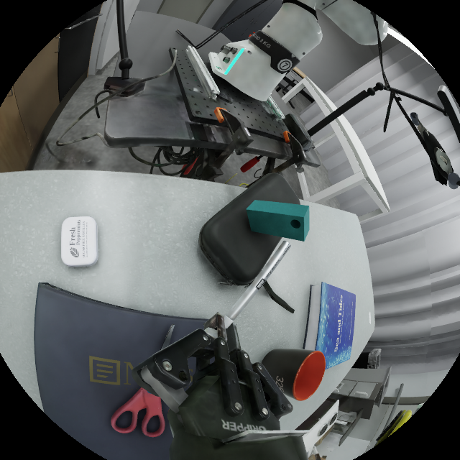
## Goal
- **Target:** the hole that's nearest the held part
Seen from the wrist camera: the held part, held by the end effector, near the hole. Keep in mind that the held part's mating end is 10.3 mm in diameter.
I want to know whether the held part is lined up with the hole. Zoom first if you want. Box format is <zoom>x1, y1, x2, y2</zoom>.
<zoom>240, 190, 340, 290</zoom>
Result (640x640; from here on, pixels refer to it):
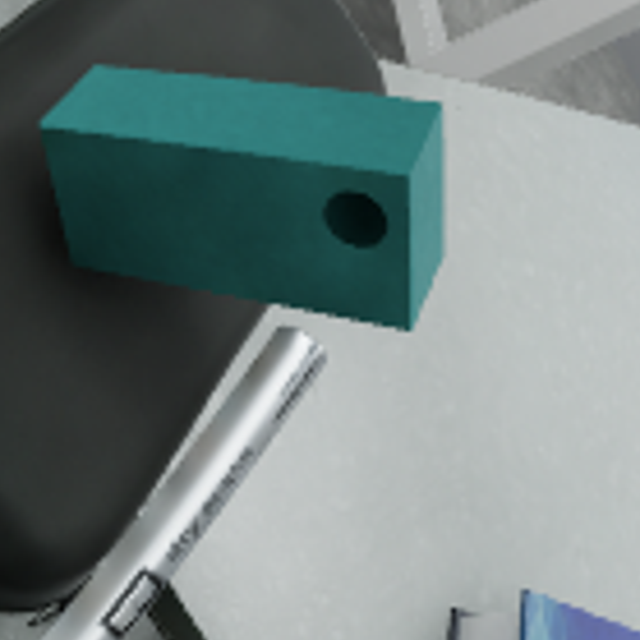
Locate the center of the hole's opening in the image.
[355, 219]
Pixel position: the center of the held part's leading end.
[303, 342]
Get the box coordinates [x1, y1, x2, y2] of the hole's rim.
[323, 190, 387, 247]
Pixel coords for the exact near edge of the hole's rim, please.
[367, 195]
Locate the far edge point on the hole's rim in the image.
[343, 242]
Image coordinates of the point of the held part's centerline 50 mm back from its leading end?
[127, 583]
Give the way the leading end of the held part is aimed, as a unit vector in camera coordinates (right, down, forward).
[0.63, -0.75, 0.21]
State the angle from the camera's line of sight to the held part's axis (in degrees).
70°
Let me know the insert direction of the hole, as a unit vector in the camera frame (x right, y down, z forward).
[0.56, -0.59, 0.58]
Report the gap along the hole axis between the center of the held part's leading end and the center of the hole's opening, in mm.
25 mm
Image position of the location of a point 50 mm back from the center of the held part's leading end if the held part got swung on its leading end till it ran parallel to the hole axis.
[174, 566]
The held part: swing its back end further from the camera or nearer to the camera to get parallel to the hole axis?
nearer
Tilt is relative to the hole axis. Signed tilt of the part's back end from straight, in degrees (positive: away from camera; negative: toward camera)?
+23°
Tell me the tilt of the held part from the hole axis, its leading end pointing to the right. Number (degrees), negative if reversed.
6
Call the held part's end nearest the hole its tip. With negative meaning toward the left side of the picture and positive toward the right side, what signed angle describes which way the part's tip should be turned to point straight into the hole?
-6°
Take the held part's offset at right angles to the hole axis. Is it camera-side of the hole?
No.
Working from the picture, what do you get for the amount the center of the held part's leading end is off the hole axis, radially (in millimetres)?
8 mm
